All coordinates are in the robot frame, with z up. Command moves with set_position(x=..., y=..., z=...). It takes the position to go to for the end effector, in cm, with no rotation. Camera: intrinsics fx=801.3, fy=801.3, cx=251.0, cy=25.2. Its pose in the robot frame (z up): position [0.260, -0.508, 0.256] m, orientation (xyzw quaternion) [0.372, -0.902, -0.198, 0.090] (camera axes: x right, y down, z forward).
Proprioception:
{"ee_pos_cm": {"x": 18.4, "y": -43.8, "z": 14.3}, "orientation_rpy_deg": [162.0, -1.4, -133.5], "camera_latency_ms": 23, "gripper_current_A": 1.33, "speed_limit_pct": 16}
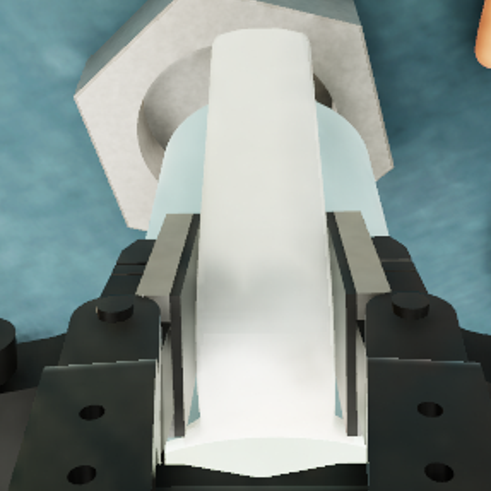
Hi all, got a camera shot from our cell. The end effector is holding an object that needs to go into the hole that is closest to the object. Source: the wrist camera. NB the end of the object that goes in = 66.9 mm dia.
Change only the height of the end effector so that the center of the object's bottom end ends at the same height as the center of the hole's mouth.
set_position(x=18.4, y=-43.8, z=12.5)
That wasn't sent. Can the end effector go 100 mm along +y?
set_position(x=18.4, y=-33.8, z=14.3)
